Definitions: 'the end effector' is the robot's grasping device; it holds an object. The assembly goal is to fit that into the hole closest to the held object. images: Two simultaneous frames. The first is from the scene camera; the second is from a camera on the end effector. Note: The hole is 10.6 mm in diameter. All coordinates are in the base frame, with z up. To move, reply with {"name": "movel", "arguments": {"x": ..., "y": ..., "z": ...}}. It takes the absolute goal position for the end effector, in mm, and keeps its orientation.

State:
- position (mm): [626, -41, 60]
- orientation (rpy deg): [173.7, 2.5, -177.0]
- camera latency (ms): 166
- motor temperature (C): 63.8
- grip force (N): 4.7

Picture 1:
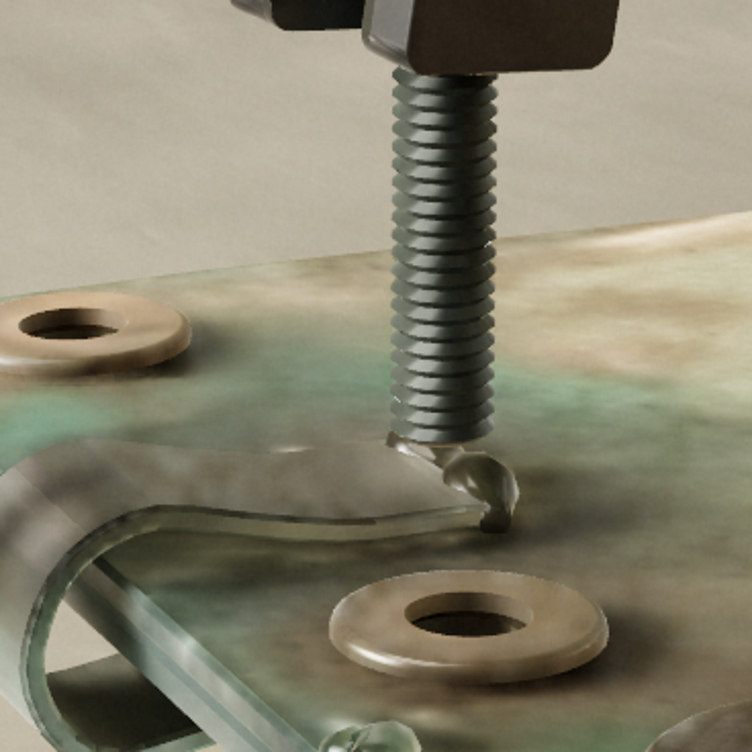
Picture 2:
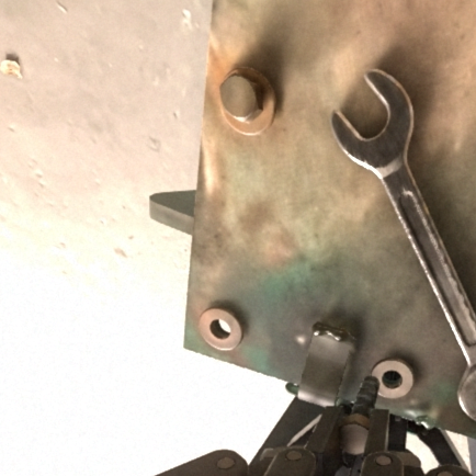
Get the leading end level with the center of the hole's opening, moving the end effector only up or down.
{"name": "movel", "arguments": {"x": 626, "y": -41, "z": 47}}
